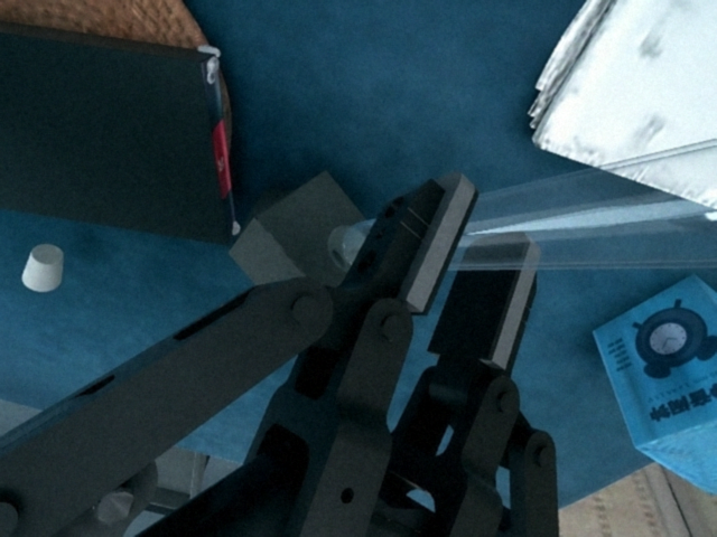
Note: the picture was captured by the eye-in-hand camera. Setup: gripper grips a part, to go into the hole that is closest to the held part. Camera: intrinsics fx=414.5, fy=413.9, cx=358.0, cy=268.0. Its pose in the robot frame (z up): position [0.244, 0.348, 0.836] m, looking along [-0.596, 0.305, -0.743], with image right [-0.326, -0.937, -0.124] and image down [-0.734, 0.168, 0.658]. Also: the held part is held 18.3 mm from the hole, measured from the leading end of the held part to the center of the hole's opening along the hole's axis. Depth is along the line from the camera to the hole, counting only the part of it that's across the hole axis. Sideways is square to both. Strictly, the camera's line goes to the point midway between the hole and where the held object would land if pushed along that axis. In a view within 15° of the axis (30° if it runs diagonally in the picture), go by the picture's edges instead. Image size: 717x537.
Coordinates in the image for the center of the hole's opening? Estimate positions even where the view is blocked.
[351, 249]
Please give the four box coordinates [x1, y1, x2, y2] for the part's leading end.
[341, 222, 385, 271]
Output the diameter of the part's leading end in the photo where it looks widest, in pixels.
49 px
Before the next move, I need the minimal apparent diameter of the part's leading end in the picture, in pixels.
43 px
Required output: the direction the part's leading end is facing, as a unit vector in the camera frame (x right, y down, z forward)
[-0.46, 0.01, 0.89]
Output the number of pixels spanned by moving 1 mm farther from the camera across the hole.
1.8
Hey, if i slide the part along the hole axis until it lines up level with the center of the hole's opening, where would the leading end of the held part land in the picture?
[342, 261]
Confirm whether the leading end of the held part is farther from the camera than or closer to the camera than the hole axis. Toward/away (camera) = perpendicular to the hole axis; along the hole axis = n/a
closer
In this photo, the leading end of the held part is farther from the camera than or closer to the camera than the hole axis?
closer
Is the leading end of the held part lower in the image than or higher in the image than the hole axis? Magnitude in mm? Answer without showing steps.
lower, 2.2 mm
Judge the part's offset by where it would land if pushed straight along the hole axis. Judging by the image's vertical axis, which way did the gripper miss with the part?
Down
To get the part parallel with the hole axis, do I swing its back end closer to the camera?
no
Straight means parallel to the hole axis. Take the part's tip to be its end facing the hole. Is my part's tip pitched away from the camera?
Yes.
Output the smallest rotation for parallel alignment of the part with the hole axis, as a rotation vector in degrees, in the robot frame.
[14, 12, 5]
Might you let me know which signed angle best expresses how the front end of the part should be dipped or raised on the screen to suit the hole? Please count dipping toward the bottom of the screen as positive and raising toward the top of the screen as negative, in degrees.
+13°
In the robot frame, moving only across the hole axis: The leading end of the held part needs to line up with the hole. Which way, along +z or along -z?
-z
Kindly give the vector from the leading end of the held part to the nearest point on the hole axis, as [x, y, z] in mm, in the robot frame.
[0.1, -3.0, -7.7]
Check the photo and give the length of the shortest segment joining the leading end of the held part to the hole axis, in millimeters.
8.3 mm
